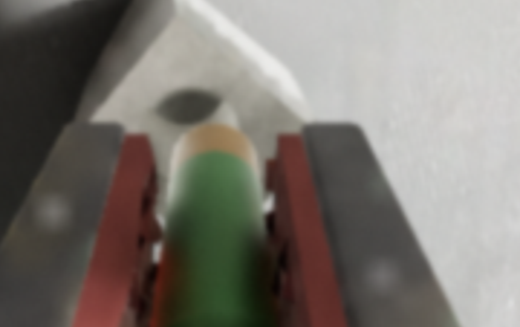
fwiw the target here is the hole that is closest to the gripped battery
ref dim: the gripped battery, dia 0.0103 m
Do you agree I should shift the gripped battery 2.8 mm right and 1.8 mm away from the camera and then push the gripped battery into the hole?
No. That move goes the wrong way. Swing the gripped battery's rear end 3° right, pivoting on its leading end. Move the gripped battery 2.8 mm left and 1.8 mm away from the camera. Then push it straight in.
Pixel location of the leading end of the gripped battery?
(214, 158)
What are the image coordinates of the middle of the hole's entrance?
(189, 136)
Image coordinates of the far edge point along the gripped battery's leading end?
(218, 195)
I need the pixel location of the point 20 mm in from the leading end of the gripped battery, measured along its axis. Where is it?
(215, 230)
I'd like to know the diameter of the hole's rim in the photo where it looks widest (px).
101
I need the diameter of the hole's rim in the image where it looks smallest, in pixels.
95
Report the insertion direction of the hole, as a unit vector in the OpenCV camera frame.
[-0.05, -0.33, 0.94]
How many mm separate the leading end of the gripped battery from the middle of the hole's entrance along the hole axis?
14.6 mm
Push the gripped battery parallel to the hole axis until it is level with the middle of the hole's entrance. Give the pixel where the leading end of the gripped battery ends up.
(208, 121)
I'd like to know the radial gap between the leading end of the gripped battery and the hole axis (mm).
3.4
